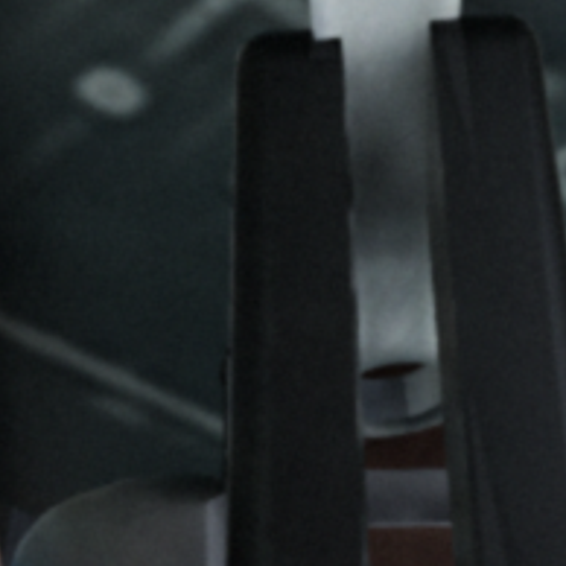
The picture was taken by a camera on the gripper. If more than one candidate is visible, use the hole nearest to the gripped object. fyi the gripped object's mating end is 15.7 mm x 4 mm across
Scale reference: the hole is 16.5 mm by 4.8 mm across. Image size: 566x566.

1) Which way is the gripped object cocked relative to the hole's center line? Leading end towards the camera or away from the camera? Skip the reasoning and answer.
away
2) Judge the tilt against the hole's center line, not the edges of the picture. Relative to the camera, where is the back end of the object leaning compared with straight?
Toward the camera
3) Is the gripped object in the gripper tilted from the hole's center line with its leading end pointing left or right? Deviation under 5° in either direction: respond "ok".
ok
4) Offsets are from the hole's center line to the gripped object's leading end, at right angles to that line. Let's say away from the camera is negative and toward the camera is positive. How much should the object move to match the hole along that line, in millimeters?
+7 mm
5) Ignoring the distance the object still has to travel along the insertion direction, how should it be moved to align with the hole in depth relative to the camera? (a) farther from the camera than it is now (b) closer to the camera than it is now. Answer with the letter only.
b
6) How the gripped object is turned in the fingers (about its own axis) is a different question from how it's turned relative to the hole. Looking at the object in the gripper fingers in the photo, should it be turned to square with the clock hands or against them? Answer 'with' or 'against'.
with
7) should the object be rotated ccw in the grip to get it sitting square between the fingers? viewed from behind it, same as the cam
no
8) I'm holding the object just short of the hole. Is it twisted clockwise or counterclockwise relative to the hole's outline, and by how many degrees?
Counterclockwise, 6 degrees.
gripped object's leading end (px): (390, 414)
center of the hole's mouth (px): (388, 497)
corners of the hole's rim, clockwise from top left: (296, 474), (479, 471), (484, 521), (295, 525)
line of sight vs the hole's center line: 28°
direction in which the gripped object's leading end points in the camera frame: [0.05, 0.70, 0.71]
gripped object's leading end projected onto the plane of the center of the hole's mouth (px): (390, 429)
